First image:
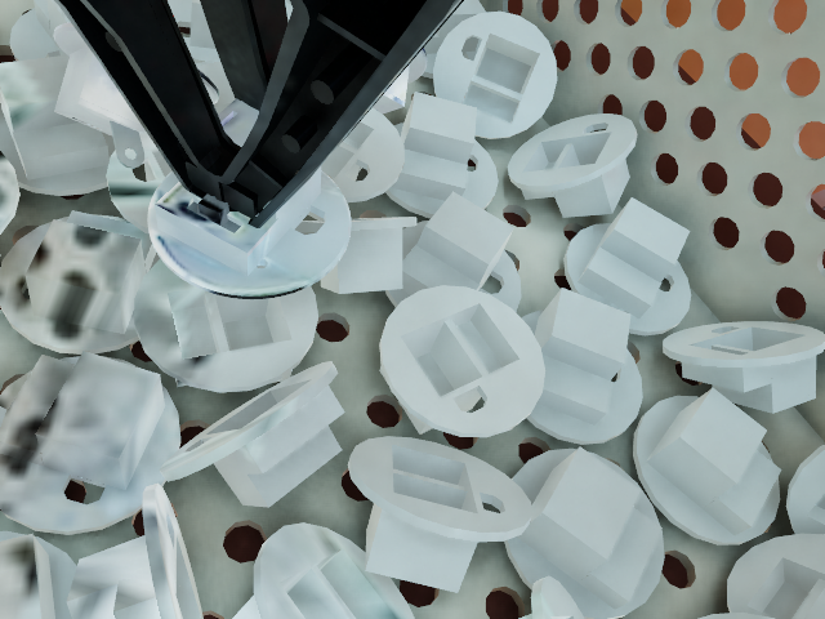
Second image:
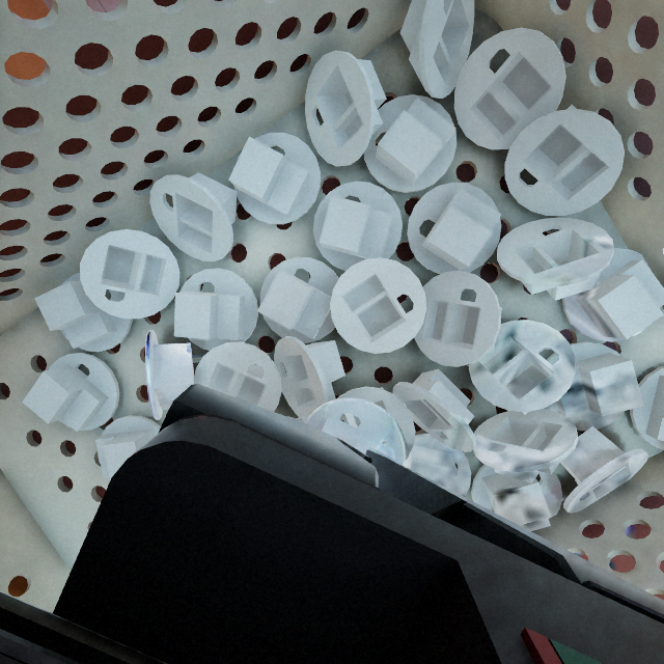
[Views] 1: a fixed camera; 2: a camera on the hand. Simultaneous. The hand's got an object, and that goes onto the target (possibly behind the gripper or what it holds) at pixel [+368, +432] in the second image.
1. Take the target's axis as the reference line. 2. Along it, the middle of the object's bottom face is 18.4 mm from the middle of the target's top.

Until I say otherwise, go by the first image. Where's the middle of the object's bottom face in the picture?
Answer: (252, 225)
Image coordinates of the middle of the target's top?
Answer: (228, 308)
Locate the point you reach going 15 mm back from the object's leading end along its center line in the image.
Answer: (252, 161)
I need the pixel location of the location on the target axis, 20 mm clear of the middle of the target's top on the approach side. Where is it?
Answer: (233, 241)
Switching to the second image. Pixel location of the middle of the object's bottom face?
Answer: (351, 446)
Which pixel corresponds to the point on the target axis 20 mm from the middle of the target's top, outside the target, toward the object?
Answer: (368, 456)
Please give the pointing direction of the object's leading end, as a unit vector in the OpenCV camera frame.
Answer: [0.12, -0.18, 0.98]
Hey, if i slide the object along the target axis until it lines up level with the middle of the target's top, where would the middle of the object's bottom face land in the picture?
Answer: (354, 426)
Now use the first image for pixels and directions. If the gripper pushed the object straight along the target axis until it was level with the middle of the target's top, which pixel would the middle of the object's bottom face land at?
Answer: (245, 287)
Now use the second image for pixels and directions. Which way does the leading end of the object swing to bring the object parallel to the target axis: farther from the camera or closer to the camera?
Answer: farther
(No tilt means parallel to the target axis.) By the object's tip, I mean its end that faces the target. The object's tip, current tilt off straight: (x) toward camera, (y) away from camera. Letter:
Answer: x
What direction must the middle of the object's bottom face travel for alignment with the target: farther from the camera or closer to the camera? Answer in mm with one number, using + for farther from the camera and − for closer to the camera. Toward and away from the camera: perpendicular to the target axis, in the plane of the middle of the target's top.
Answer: +2.1
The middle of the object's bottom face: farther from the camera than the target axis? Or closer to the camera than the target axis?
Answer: closer
